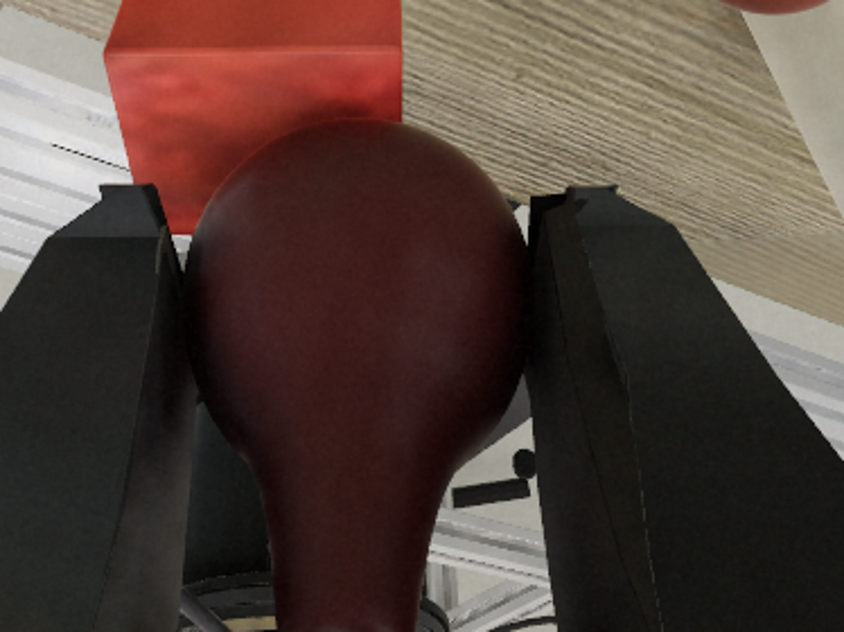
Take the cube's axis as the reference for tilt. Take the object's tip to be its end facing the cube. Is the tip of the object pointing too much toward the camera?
No
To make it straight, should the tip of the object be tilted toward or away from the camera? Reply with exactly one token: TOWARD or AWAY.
TOWARD
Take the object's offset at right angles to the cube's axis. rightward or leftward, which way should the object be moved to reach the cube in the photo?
leftward
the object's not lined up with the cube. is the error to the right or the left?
to the right
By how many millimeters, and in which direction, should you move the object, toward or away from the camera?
4.5 mm toward the camera
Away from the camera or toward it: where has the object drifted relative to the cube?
Away from it
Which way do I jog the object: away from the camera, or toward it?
toward
